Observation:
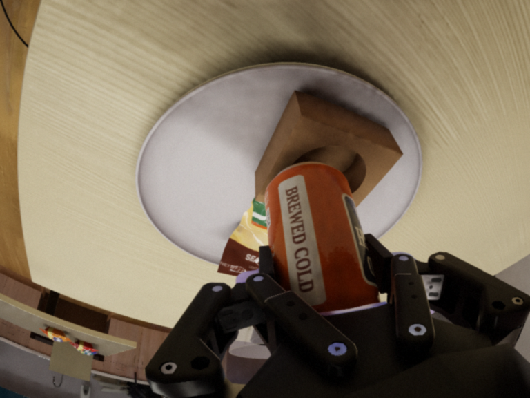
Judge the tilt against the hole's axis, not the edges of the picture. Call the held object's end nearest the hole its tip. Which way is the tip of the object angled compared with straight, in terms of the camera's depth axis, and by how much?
Toward the camera, 4°
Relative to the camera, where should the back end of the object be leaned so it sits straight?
Toward the camera
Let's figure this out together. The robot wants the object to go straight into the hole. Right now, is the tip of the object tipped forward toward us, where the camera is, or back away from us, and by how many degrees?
Forward toward us, 4 degrees.
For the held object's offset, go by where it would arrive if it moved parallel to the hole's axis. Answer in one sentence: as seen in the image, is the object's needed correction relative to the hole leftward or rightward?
Its needed correction is rightward.
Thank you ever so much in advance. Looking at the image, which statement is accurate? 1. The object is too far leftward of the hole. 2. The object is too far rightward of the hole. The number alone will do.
1
